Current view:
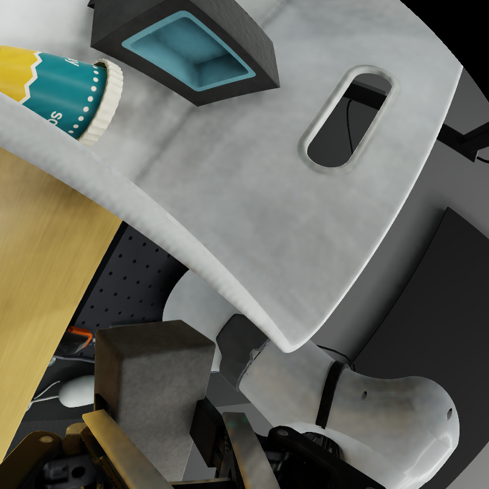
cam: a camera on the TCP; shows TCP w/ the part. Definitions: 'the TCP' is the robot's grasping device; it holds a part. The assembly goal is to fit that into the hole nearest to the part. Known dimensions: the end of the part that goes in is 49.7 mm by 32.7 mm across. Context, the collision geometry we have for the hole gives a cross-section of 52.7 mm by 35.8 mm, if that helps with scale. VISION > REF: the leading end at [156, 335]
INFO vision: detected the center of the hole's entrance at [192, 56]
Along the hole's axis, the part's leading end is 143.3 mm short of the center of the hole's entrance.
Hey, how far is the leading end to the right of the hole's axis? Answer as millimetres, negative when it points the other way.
-12.1
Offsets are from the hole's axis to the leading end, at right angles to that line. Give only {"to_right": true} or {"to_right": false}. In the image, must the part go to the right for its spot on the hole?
{"to_right": true}
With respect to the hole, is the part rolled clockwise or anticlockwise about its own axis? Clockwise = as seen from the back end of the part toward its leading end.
Anticlockwise
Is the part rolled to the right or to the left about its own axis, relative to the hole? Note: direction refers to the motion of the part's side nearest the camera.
Left
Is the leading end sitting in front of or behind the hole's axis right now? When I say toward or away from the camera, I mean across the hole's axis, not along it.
Behind
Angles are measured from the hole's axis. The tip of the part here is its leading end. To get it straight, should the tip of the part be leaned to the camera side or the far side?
Lean it 14° to the far side.
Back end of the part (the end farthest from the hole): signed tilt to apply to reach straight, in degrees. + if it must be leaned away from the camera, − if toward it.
-14°
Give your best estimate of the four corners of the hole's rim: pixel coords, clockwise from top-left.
[128, 45], [185, 15], [250, 73], [196, 88]
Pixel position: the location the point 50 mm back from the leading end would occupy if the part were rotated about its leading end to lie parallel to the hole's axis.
[144, 432]
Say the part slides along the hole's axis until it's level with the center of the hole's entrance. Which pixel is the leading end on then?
[168, 61]
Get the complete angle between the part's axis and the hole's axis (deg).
14°
